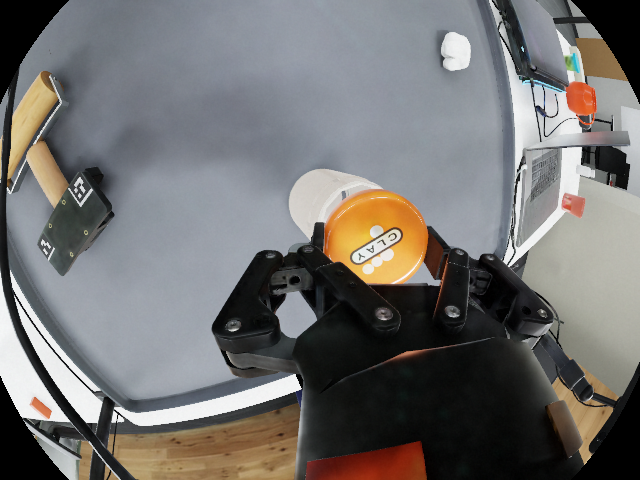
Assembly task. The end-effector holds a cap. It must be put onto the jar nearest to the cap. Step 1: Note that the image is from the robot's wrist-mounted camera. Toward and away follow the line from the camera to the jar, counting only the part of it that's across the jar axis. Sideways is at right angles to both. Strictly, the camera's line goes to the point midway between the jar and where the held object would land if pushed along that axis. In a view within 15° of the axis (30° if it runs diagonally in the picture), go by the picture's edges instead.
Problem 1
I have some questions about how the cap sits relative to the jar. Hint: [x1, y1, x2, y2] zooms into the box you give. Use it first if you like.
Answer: [270, 130, 460, 320]
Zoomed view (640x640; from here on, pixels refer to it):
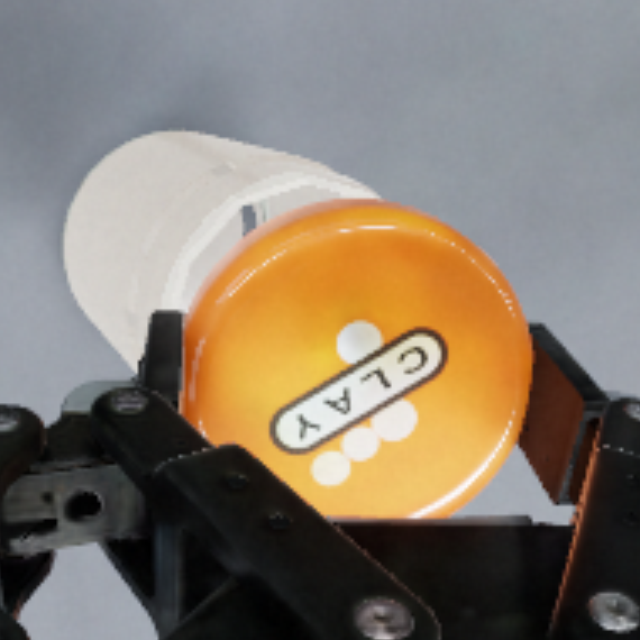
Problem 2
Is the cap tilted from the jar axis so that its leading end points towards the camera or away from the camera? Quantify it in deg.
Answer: Away, 19°
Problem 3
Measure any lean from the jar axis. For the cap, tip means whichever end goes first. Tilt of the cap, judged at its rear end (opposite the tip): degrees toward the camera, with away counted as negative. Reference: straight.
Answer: 19°
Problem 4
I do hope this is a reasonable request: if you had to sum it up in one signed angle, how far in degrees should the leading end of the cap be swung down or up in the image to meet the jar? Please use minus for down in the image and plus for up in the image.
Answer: -11°
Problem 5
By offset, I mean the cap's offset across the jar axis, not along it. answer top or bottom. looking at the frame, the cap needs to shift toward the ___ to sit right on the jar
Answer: top
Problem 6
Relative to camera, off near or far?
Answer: Far
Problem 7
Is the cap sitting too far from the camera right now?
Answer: Yes
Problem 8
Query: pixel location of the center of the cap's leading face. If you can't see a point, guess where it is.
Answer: [351, 370]
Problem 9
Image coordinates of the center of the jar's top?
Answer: [301, 321]
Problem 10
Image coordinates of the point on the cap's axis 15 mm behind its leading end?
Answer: [364, 398]
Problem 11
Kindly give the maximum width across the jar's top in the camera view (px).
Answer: 285 px
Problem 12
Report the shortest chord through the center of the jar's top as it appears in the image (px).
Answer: 236 px
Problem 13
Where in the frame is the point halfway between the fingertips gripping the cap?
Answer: [347, 340]
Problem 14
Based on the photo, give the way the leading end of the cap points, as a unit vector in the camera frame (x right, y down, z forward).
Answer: [0.04, -0.36, 0.93]
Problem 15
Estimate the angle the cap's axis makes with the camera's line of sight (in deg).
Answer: 23°
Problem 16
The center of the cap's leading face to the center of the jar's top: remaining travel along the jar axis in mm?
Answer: 18.9 mm
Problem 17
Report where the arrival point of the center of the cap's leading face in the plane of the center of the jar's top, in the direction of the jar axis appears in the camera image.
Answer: [307, 341]
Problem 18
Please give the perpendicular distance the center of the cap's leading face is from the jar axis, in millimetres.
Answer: 5.4 mm
